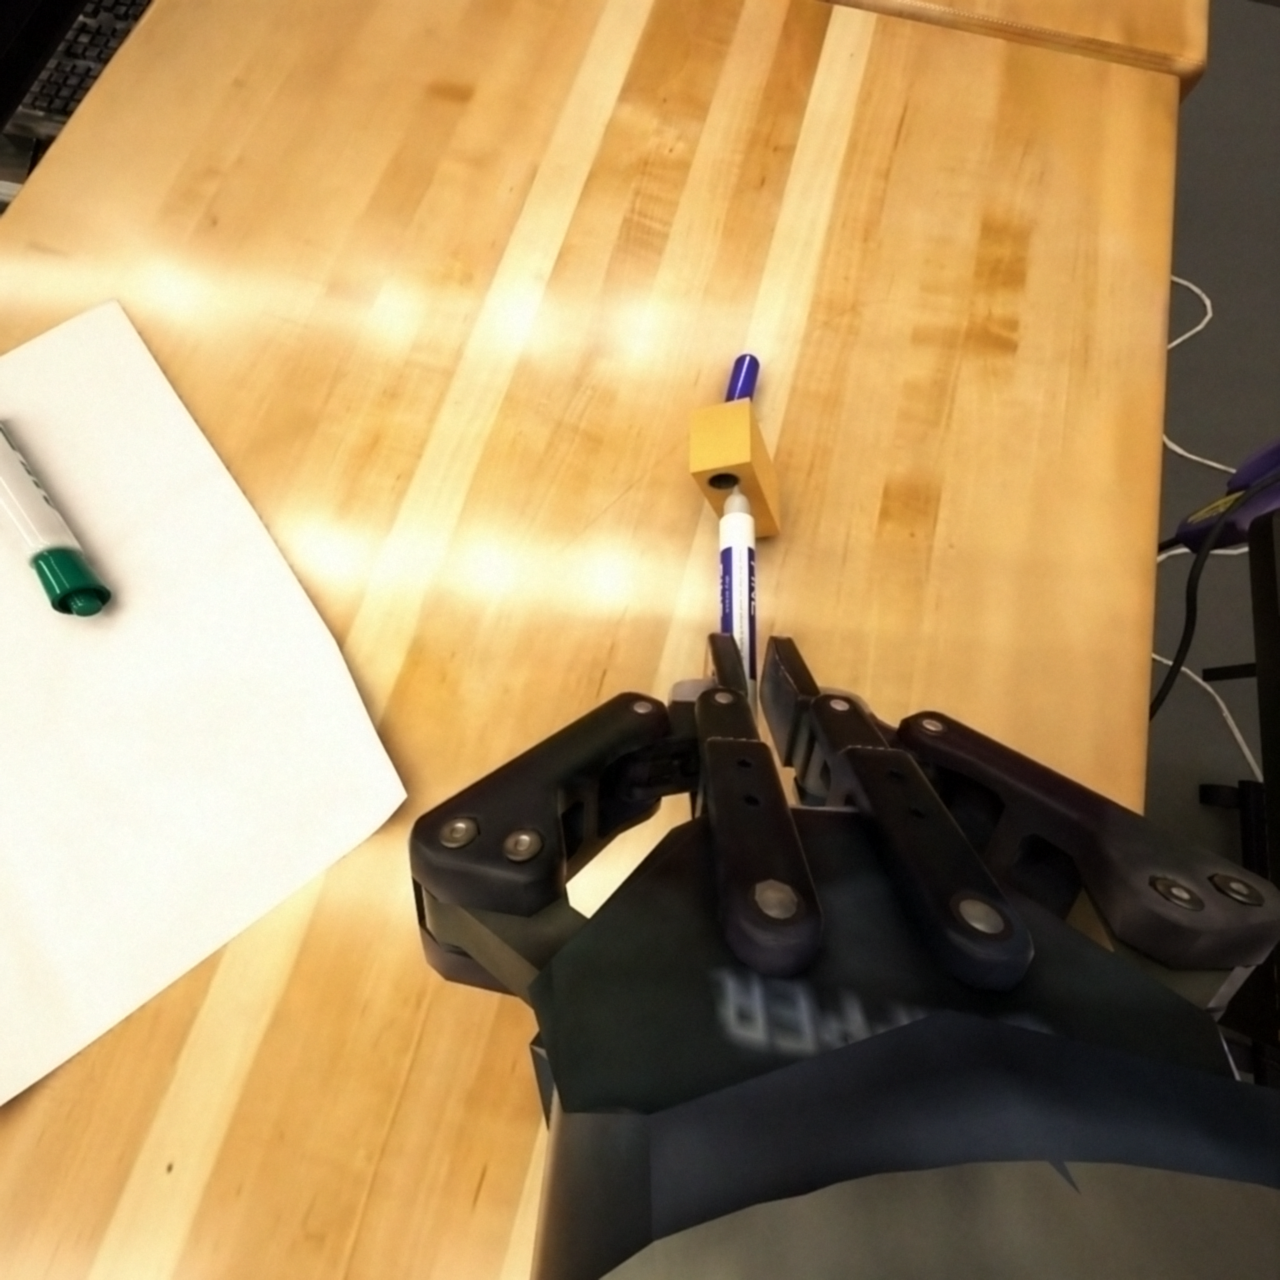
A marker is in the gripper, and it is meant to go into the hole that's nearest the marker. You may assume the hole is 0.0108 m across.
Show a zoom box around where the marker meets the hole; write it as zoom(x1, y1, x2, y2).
zoom(660, 430, 810, 580)
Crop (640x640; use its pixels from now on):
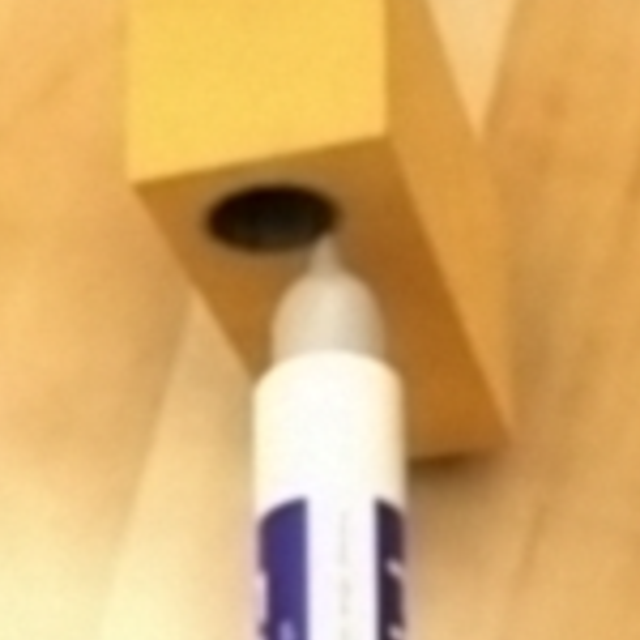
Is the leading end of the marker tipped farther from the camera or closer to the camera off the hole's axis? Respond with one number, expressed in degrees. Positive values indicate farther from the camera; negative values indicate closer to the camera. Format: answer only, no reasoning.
5
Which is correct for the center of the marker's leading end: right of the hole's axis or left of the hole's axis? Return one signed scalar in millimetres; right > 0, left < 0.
5
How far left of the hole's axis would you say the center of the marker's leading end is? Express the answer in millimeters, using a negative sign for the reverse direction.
-5
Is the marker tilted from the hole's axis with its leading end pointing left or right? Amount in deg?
0 deg
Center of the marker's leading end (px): (325, 237)
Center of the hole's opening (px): (271, 219)
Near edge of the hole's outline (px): (270, 185)
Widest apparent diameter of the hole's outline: 129 px
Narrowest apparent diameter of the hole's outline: 64 px
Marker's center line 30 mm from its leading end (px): (330, 560)
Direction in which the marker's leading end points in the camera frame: [0.04, -0.95, 0.32]
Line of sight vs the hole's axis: 60 deg
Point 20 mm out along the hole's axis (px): (272, 440)
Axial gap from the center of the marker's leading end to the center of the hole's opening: 2 mm
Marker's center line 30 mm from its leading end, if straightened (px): (329, 574)
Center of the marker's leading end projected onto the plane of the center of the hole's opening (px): (325, 219)
